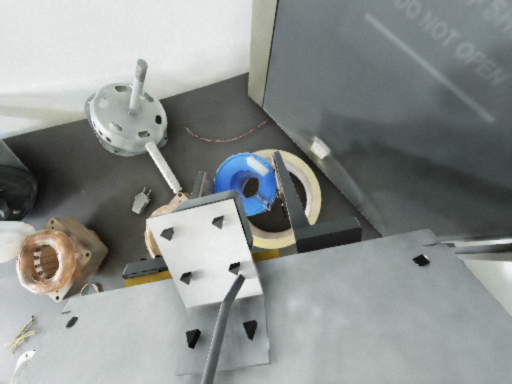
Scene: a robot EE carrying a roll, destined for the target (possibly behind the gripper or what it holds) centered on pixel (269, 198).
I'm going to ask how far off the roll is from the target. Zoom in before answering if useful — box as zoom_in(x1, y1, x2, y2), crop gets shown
zoom_in(180, 80, 360, 260)
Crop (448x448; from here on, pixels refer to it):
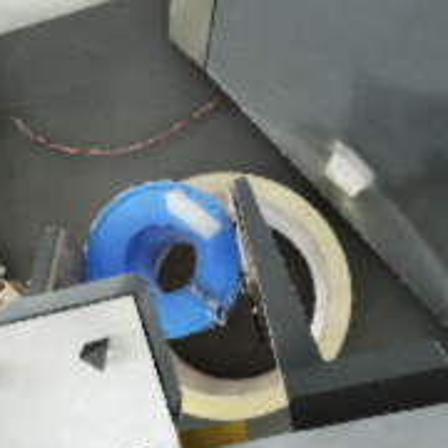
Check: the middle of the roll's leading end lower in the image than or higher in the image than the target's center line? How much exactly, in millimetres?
9.1 mm higher
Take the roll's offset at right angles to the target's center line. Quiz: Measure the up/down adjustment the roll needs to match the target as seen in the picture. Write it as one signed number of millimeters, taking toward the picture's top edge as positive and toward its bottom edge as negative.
-9.1 mm
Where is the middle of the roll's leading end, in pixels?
(183, 271)
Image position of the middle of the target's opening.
(222, 294)
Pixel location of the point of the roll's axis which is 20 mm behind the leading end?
(174, 266)
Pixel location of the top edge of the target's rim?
(222, 193)
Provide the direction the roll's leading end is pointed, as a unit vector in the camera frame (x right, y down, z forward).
[0.15, 0.07, 0.99]
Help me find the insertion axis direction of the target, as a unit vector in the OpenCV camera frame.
[0.16, 0.06, 0.98]
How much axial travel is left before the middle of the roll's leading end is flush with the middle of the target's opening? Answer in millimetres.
Unclear when looking along the axis: probably 0 to 5 mm. A look from the side would help.
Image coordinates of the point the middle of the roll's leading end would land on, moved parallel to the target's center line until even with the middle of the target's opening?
(183, 271)
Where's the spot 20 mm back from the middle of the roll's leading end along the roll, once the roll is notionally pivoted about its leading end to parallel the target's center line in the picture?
(173, 267)
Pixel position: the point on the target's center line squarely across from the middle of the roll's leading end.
(222, 294)
